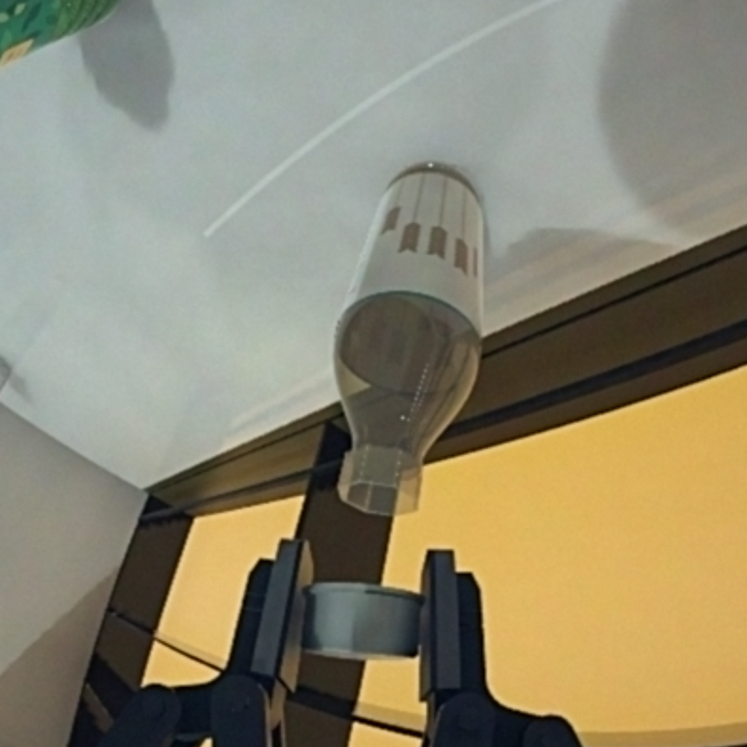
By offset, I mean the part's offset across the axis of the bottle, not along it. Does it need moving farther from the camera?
Yes.
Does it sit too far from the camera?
No.
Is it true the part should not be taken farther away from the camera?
No
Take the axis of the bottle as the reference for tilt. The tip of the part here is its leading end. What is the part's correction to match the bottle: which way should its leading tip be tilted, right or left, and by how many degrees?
Right, 7 degrees
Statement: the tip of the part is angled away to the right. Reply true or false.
false
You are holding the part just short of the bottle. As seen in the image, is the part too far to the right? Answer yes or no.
Yes
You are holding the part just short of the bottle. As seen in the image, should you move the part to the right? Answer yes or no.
No
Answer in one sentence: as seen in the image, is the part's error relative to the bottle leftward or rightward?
Its error is rightward.
